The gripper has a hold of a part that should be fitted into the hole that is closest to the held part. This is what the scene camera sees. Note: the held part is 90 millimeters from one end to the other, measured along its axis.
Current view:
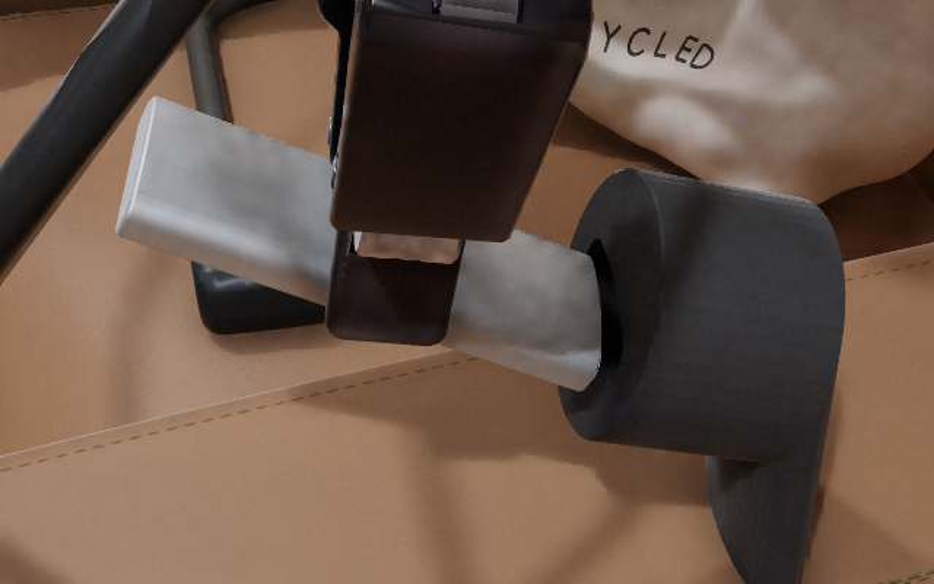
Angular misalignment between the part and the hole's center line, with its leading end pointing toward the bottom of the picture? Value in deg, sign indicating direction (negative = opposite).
10
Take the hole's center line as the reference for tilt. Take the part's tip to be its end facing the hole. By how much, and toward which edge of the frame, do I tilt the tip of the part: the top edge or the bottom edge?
10° toward the top edge
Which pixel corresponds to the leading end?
[589, 318]
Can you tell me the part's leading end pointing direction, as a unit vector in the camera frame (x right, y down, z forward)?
[0.90, 0.31, 0.31]
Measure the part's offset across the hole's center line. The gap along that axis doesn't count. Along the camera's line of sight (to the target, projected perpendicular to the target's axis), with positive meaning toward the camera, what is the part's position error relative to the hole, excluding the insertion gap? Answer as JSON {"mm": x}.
{"mm": 3}
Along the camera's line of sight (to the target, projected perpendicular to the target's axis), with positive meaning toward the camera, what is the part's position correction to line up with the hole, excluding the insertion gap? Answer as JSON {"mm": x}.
{"mm": -3}
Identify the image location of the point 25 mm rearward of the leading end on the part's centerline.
[472, 277]
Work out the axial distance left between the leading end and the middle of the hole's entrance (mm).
4
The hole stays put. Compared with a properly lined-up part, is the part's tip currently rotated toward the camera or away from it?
The tip is rotated 2° away from the camera.
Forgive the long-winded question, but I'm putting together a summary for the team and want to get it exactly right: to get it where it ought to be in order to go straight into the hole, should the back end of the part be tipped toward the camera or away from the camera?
Away
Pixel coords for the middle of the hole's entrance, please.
[604, 303]
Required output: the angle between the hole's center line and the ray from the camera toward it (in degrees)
69
